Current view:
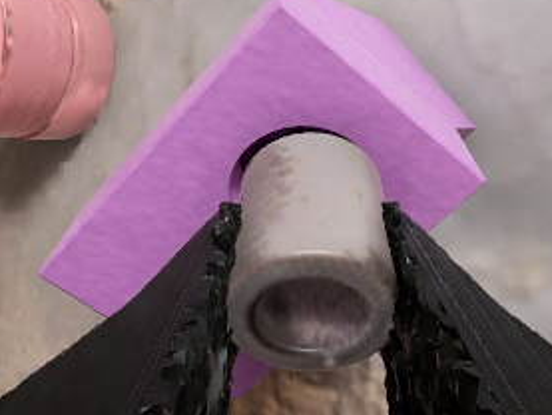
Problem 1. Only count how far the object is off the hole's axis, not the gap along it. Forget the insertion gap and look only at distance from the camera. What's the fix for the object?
Move it away from the camera.

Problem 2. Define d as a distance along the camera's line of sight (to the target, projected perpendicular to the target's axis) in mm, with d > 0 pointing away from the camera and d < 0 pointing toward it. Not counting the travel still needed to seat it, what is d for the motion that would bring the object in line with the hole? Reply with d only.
5.3

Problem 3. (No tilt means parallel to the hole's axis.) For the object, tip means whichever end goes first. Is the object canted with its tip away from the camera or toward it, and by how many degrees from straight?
Tip toward the camera, 9°

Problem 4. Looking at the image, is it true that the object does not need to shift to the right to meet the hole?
Yes

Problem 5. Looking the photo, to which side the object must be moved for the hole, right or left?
Left
